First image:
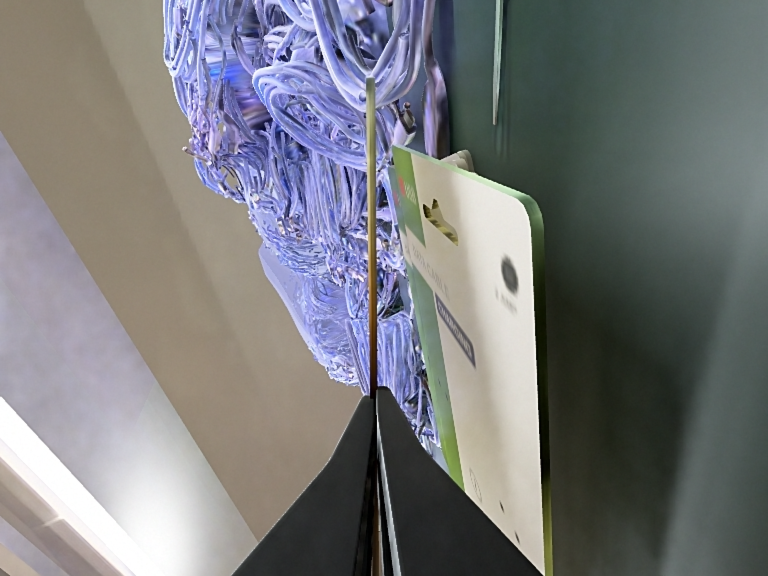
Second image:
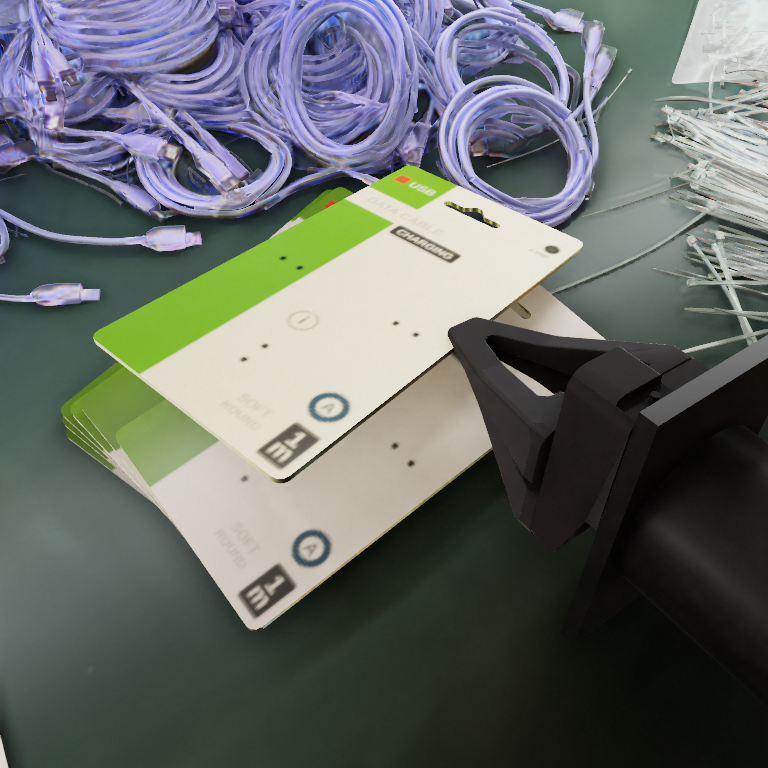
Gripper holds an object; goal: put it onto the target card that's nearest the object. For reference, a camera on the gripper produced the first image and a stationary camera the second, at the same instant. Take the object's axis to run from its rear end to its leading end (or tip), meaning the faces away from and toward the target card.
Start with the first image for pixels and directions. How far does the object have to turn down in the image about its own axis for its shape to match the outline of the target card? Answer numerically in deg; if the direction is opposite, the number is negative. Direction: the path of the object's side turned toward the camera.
+10
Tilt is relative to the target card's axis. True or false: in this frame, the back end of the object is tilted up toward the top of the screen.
True
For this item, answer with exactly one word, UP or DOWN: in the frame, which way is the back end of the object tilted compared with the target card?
UP
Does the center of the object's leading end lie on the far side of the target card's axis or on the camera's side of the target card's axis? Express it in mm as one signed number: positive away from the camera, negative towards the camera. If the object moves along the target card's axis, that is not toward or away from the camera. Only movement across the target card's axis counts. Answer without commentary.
+9.1
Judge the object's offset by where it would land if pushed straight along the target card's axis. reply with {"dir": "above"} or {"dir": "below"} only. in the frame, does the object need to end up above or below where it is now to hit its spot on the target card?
{"dir": "below"}
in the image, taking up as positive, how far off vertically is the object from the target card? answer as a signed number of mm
+30.1 mm
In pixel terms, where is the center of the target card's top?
[466, 423]
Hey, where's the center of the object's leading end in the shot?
[375, 362]
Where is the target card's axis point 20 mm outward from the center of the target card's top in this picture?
[412, 439]
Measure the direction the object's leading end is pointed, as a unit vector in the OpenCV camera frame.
[1.00, -0.01, 0.03]
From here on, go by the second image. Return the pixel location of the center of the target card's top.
[371, 388]
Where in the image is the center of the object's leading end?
[361, 288]
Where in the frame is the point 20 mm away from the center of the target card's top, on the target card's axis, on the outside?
[369, 360]
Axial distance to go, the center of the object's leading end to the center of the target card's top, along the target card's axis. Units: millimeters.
25.6 mm
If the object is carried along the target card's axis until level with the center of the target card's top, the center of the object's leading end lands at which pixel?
[364, 327]
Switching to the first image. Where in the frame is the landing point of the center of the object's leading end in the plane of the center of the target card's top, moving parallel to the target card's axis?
[437, 345]
